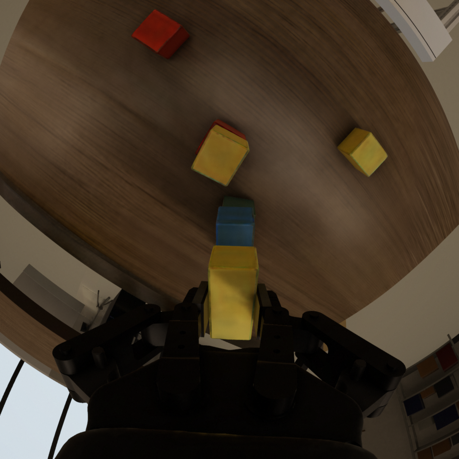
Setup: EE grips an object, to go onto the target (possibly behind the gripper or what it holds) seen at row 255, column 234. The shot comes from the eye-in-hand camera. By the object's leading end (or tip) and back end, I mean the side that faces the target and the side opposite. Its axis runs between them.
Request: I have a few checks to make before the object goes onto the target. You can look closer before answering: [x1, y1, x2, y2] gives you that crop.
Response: [160, 210, 310, 360]
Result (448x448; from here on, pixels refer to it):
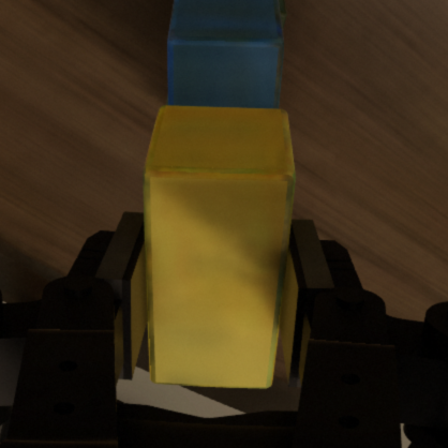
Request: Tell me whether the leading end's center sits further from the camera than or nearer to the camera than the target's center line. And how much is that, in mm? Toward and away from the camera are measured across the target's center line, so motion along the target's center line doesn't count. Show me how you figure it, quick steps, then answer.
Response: Leading end at [218, 218], target at [221, 136]
Gap along the axis ≈ 26.6 mm
Pushed straight on, it lands at [221, 149]
Its miss has a component of 12.6 px further from the camera
Scale that way ≈ 2.83 px/mm
Offset = 12.6 / 2.83 = 4.5 mm
Final answer: 4.5 mm further
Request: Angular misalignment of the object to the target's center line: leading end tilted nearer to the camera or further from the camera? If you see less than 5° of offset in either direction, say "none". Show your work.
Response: If it were straight, the object would be seen about 46° from end-on
It's seen about 35° from end-on
Its back end leans 46 - 35 = 11° nearer to the camera, so its leading end points further from the camera
Final answer: further
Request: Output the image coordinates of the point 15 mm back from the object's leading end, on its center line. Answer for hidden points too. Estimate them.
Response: [217, 255]
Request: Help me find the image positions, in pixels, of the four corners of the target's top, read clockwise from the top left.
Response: [163, 39], [283, 43], [269, 215], [170, 212]
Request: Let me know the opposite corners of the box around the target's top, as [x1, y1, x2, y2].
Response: [163, 39, 283, 215]
